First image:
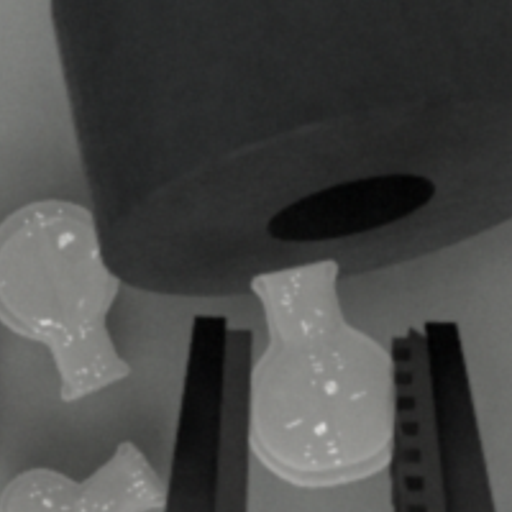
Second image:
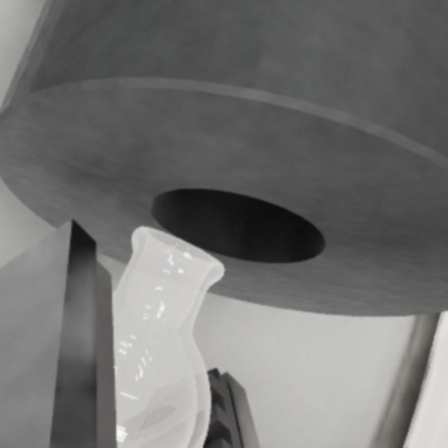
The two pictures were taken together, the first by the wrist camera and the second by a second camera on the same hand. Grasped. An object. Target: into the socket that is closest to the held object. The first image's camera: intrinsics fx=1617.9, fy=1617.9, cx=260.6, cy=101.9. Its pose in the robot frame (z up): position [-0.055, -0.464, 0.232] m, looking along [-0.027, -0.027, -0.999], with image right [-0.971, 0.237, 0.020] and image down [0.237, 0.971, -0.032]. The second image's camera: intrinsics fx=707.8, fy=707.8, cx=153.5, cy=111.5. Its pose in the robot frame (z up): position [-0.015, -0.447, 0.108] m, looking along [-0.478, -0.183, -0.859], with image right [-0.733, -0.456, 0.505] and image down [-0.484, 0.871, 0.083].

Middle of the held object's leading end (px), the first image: (292, 268)
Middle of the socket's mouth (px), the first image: (351, 209)
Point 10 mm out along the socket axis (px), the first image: (373, 291)
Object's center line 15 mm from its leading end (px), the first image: (323, 399)
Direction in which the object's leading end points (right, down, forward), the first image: [-0.23, -0.97, 0.12]
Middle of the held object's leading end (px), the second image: (181, 245)
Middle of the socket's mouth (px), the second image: (235, 229)
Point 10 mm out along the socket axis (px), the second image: (216, 315)
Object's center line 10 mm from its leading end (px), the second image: (140, 339)
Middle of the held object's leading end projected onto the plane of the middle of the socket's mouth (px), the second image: (194, 195)
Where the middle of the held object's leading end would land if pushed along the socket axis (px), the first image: (280, 222)
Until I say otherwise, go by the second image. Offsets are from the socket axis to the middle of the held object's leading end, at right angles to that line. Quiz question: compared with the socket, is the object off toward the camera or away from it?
Toward it
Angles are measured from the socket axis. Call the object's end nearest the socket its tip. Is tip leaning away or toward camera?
toward
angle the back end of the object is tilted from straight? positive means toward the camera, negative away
-11°
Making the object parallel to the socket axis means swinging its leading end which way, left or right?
Left
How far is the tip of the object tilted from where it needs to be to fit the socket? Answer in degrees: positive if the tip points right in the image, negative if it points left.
+10°
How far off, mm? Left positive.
5 mm
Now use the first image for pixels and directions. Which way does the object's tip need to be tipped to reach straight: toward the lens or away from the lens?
Away from the lens, by 15°.
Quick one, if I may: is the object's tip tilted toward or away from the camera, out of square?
Toward
